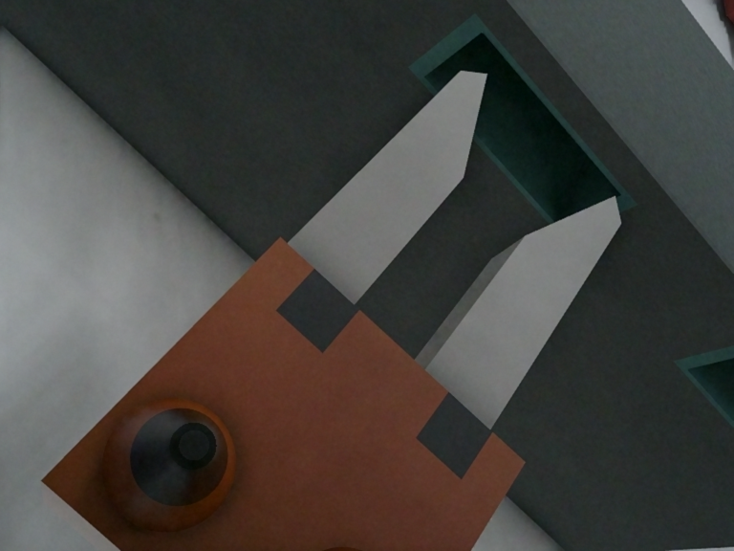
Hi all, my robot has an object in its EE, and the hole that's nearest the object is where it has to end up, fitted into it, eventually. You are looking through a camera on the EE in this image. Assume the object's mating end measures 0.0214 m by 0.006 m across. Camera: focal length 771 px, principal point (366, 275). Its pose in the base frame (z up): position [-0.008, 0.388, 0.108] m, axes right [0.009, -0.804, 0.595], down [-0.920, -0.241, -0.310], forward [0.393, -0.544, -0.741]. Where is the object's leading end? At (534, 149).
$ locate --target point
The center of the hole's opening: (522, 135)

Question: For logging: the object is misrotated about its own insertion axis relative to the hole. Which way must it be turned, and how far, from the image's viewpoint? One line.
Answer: clockwise 11 degrees

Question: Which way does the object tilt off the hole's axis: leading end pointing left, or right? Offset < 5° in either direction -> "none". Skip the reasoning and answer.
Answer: Right

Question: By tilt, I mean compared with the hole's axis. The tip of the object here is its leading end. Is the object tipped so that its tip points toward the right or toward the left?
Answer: Its tip points toward the right.

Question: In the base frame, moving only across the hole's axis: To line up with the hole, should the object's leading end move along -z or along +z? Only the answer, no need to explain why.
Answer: -z

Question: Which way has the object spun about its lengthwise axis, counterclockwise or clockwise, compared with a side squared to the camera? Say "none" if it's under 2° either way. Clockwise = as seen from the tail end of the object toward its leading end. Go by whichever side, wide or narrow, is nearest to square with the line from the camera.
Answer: Clockwise

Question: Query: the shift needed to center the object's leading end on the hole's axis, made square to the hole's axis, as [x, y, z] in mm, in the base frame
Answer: [-1.1, -1.9, -8.0]

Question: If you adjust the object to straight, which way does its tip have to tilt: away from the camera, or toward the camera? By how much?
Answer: Away from the camera, 8 degrees

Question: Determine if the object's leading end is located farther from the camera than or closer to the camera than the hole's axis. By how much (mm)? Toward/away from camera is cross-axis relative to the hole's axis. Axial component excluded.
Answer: Closer, 8.1 mm

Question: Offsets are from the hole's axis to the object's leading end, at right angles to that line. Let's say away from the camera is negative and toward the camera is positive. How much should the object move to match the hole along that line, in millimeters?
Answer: -8.1 mm

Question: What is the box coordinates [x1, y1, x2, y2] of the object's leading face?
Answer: [447, 63, 626, 229]

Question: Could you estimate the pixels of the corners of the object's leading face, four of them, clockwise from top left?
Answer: (475, 63), (626, 206), (588, 229), (447, 96)

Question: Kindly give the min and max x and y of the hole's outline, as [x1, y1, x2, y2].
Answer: [424, 31, 621, 224]

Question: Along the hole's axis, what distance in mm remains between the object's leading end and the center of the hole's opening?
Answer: 11.7 mm

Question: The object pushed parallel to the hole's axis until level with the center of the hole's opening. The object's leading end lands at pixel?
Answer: (564, 88)
